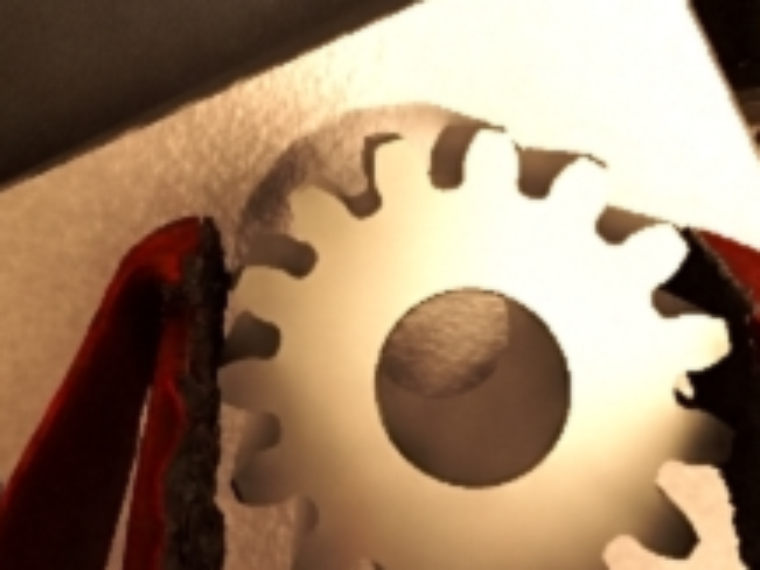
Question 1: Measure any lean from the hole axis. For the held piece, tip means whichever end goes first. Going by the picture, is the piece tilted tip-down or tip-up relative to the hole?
tip-down
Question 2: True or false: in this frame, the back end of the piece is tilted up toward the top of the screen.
True
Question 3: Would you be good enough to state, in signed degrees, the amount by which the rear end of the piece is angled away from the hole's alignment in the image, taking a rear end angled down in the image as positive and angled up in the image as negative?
-4°
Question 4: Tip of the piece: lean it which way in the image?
Left
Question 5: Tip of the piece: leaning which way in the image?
Right
